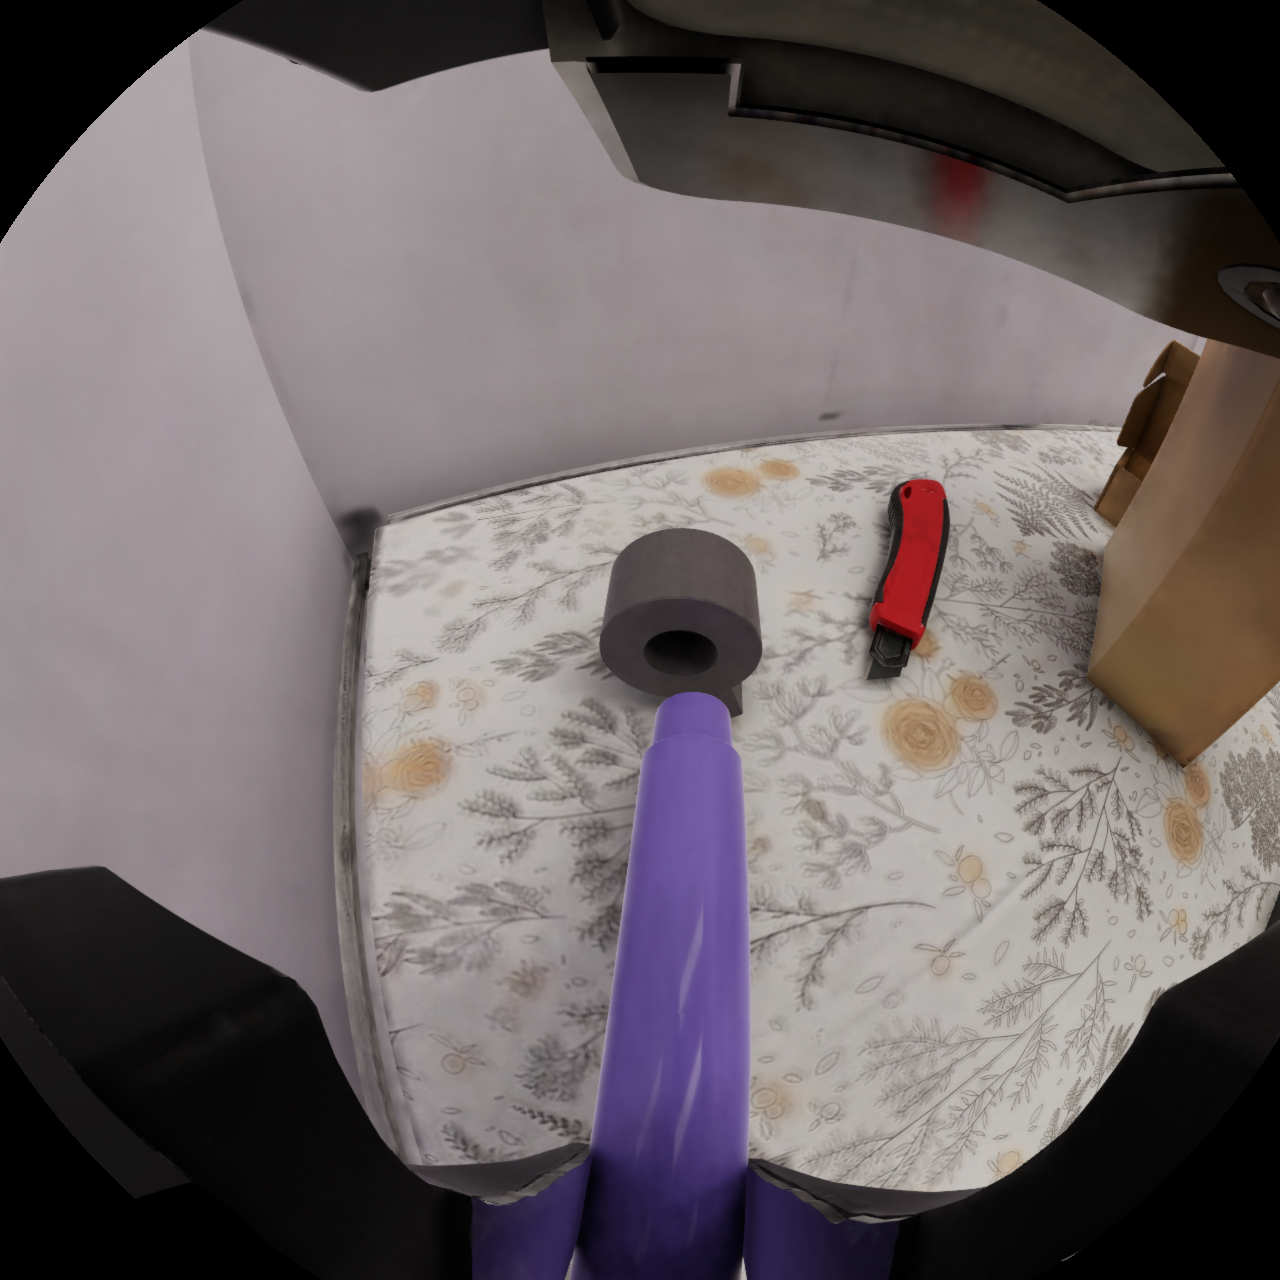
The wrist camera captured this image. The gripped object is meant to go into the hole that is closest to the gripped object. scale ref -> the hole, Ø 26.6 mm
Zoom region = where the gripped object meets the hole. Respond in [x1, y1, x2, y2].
[430, 460, 890, 920]
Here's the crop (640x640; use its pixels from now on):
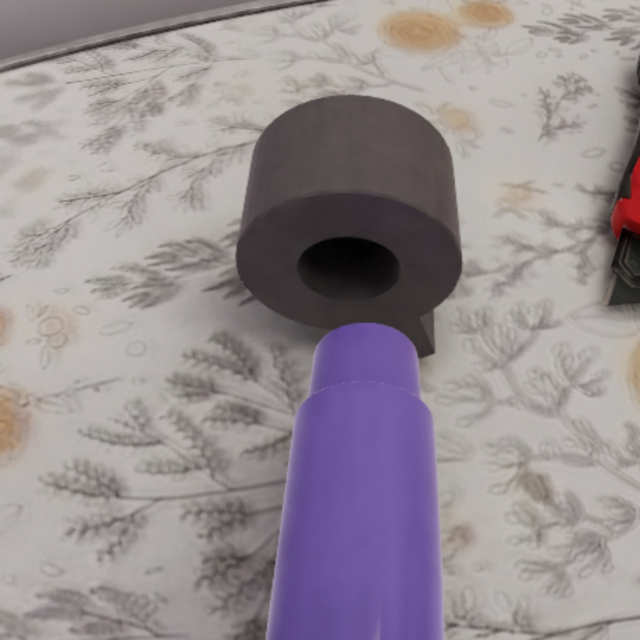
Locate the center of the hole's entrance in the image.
(348, 270)
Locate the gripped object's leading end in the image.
(365, 356)
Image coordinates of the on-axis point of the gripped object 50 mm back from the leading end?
(359, 544)
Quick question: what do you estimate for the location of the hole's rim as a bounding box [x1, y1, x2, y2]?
[297, 237, 400, 300]
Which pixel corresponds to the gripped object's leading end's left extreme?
(314, 354)
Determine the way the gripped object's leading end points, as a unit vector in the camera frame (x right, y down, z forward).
[0.09, -0.64, 0.76]
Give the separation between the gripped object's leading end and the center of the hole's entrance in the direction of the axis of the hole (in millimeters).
24.5 mm
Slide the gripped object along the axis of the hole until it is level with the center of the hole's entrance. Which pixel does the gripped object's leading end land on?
(367, 274)
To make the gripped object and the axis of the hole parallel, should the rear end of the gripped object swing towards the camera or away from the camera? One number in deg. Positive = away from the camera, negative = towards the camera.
11
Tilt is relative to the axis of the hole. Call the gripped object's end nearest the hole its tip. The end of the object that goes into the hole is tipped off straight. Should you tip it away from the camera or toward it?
toward
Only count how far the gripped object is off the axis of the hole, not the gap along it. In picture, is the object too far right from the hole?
Yes
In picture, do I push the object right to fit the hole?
No
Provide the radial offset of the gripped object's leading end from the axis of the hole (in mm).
5.2 mm
